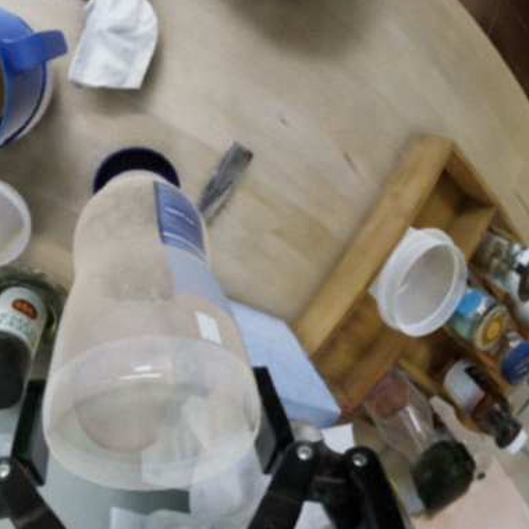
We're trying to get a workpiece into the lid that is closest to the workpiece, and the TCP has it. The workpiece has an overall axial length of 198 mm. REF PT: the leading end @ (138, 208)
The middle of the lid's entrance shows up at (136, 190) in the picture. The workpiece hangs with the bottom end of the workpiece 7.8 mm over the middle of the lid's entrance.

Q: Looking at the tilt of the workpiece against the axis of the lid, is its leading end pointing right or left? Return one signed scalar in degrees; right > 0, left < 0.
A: -0.9

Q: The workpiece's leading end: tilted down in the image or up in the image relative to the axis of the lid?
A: Up

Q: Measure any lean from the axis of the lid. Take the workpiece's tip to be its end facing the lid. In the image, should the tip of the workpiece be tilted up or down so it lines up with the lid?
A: down

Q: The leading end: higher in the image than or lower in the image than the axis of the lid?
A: Lower

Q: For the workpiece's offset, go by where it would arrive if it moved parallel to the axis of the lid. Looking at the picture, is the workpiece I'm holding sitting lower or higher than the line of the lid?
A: lower
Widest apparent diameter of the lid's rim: 82 px
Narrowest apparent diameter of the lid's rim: 79 px
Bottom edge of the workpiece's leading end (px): (136, 243)
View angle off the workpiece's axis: 25.2°
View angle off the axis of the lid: 10.8°
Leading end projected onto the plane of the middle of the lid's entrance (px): (137, 206)
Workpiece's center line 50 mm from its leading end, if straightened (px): (140, 226)
